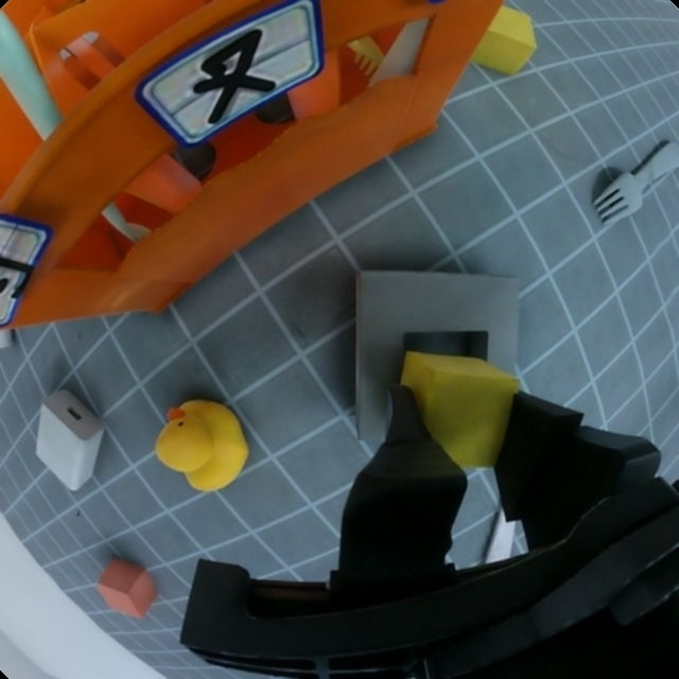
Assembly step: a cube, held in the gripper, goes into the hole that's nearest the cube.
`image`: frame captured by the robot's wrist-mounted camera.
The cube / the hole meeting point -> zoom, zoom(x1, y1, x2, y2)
zoom(350, 290, 540, 480)
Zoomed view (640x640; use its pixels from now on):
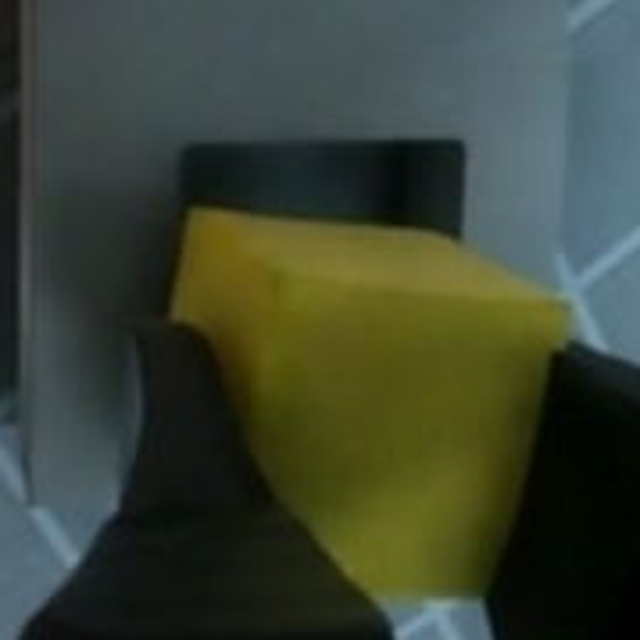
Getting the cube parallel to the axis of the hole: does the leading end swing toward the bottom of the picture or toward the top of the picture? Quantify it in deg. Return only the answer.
1° down
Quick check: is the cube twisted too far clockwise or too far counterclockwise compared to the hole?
clockwise
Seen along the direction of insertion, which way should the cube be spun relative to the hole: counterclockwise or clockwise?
It should be spun counterclockwise.
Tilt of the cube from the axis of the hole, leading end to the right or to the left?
left
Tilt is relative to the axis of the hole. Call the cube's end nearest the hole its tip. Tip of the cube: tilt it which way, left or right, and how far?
2° to the right
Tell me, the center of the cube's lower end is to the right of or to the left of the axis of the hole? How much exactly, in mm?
4.5 mm left
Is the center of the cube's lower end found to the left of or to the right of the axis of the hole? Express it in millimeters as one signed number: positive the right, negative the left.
-4.5
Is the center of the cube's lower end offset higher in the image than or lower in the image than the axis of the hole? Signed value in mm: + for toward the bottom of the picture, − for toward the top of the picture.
+7.0
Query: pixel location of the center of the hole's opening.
(321, 292)
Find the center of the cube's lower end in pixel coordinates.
(290, 350)
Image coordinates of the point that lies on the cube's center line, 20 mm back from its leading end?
(343, 403)
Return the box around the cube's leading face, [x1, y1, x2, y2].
[137, 198, 436, 485]
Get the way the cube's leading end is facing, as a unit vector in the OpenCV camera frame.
[-0.01, -0.14, 0.99]
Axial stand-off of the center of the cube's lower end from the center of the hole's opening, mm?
2.5 mm
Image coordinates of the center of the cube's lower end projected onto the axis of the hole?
(327, 296)
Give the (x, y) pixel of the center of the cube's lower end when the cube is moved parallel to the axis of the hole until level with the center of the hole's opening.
(285, 345)
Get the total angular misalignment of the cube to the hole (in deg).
2
